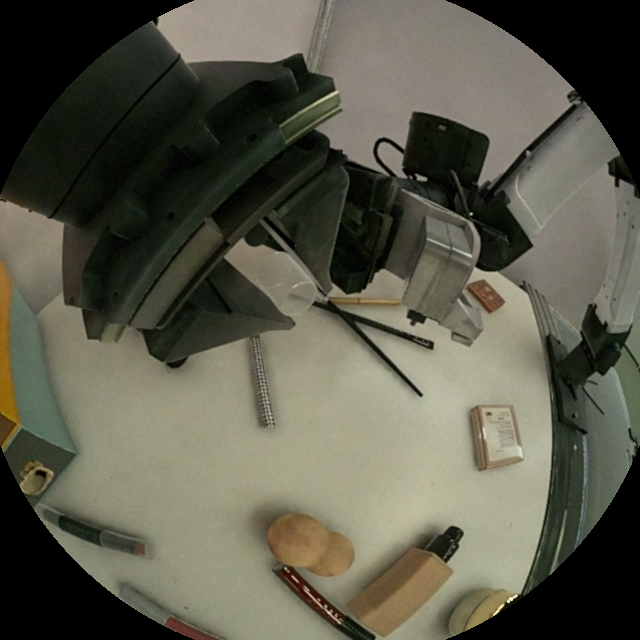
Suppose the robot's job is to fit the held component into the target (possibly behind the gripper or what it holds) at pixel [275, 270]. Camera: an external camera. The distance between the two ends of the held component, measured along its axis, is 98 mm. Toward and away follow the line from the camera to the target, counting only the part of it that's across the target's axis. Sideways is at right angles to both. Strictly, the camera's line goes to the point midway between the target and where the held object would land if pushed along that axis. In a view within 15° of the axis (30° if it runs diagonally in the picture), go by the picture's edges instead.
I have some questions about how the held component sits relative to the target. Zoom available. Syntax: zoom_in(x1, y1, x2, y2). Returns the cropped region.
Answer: zoom_in(240, 210, 350, 320)
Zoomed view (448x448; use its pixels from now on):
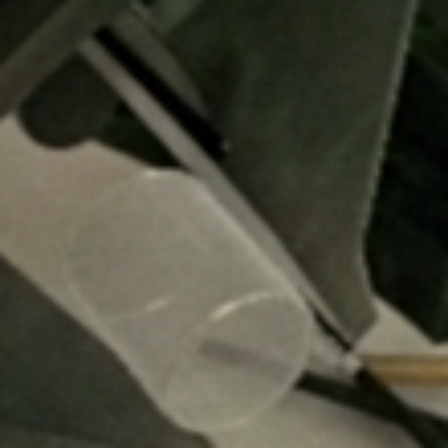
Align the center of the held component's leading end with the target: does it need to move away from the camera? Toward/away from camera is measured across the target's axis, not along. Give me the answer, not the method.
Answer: Yes
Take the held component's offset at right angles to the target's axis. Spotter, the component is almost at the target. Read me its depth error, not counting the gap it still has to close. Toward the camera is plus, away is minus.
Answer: +7.0 mm
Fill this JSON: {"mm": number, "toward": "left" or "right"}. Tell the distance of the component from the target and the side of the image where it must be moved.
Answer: {"mm": 5.2, "toward": "left"}
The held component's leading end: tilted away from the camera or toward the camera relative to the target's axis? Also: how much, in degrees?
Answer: Away, 1.1 deg
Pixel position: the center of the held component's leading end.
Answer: (71, 105)
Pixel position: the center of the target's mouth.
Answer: (142, 245)
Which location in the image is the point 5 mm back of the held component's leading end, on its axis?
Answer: (58, 92)
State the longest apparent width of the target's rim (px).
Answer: 164 px
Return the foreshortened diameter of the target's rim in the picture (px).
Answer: 118 px
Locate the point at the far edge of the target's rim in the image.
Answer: (180, 287)
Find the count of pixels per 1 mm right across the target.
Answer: 7.6
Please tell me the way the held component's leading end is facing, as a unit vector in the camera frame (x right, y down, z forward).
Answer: [0.57, 0.66, -0.49]
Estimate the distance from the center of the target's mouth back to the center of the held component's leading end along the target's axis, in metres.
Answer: 0.0255 m
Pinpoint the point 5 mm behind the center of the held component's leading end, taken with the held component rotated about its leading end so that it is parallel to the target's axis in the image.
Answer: (59, 92)
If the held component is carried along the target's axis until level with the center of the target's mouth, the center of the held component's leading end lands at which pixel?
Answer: (147, 188)
